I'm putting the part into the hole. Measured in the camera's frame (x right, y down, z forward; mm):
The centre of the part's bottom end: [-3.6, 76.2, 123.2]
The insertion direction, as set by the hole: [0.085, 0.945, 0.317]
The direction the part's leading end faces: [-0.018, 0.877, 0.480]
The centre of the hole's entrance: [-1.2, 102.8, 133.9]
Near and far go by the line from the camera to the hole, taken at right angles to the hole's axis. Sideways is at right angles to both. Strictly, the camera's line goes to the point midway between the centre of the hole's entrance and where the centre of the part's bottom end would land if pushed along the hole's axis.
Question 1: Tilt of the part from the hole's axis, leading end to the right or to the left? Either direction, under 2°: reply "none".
left

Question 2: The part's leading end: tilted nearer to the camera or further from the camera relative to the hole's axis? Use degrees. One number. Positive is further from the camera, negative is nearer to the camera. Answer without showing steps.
11

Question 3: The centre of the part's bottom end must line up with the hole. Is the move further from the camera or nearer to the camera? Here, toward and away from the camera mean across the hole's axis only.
further
